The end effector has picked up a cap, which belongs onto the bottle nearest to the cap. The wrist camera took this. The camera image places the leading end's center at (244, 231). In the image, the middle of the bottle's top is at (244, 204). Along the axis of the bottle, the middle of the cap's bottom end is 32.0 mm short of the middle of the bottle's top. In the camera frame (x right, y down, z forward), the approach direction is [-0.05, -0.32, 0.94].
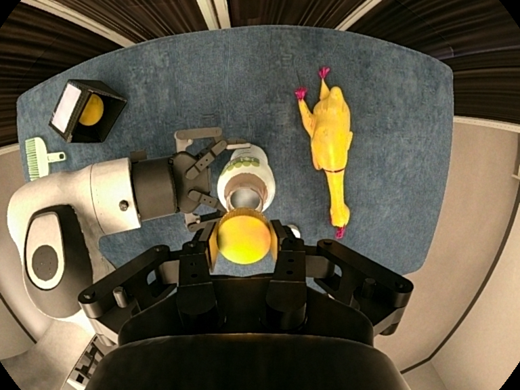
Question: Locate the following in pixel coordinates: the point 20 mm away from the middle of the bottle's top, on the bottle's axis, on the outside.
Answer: (244, 214)
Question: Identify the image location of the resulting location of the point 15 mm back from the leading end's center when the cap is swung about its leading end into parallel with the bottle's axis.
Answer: (243, 241)
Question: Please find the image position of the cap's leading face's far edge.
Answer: (243, 253)
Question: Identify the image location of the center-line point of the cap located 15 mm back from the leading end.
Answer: (243, 240)
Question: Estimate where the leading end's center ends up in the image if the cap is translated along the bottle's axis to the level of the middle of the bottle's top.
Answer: (244, 213)
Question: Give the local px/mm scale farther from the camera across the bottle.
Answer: 1.1
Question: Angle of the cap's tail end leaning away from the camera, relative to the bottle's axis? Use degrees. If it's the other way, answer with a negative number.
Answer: -3
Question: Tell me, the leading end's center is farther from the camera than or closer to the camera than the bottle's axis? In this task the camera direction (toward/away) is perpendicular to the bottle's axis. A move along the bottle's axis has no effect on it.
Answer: farther
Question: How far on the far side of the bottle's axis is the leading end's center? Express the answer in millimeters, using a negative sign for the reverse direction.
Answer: 8.7
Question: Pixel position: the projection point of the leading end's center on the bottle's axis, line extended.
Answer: (244, 220)
